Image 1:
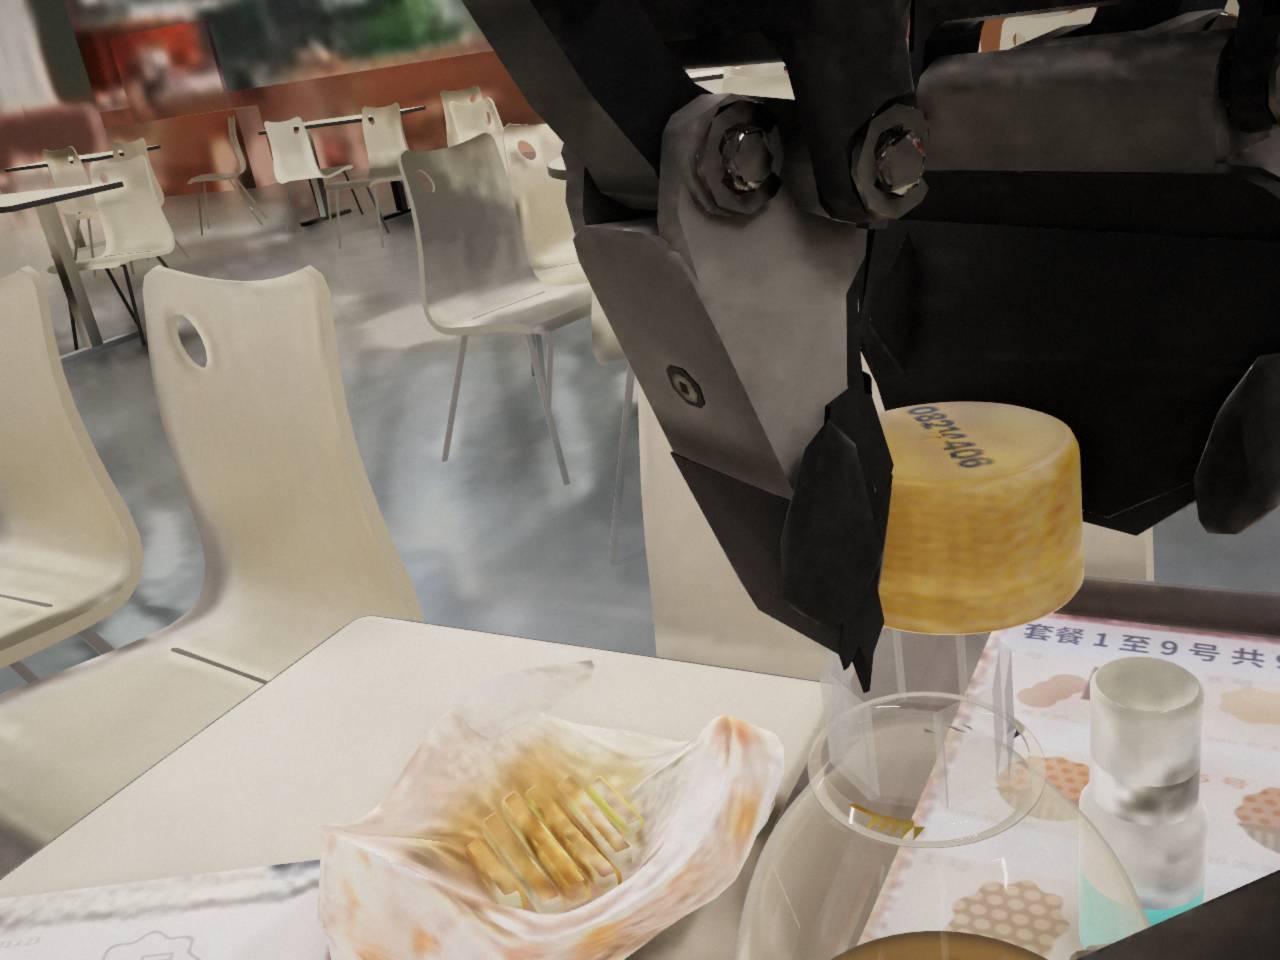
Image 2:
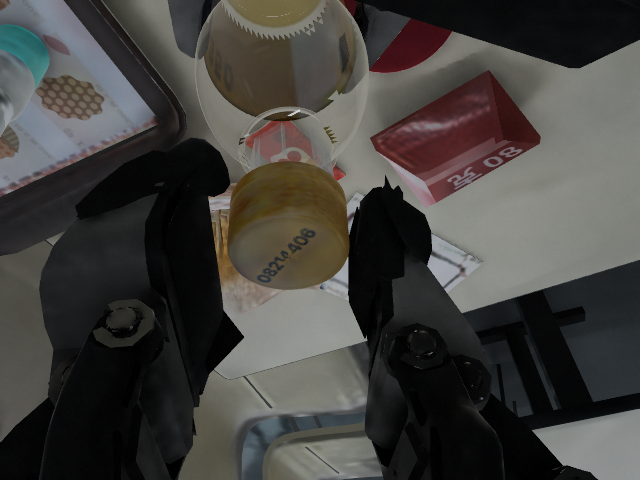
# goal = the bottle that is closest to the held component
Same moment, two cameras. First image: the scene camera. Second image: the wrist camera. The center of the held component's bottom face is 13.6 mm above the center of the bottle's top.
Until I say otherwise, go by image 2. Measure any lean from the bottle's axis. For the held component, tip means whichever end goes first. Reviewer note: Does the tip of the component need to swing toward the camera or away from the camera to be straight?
The tip needs to swing 2° away from the camera.
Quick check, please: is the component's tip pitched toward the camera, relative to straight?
Yes
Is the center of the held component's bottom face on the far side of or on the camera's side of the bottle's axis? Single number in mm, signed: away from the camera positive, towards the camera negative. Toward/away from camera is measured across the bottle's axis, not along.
-5.2
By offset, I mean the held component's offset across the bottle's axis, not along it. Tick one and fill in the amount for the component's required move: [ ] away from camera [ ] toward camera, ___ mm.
Away from camera, 5.2 mm
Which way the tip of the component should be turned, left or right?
It should be turned to the left.
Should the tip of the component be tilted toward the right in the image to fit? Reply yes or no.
no
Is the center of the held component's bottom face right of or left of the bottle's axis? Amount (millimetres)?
1.2 mm left
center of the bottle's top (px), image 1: [915, 661]
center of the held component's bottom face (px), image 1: [950, 574]
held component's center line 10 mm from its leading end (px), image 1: [946, 496]
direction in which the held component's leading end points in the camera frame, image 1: [0.15, 0.93, 0.35]
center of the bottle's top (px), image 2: [292, 185]
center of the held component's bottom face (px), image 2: [288, 204]
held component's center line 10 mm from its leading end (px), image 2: [288, 233]
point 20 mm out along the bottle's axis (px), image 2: [295, 236]
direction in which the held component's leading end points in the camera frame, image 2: [-0.04, -0.74, 0.67]
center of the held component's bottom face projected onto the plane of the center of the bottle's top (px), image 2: [286, 171]
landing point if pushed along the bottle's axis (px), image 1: [955, 672]
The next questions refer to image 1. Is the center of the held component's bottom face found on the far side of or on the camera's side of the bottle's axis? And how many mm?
2.4 mm to the camera's side
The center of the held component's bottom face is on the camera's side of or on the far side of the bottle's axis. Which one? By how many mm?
2.4 mm to the camera's side
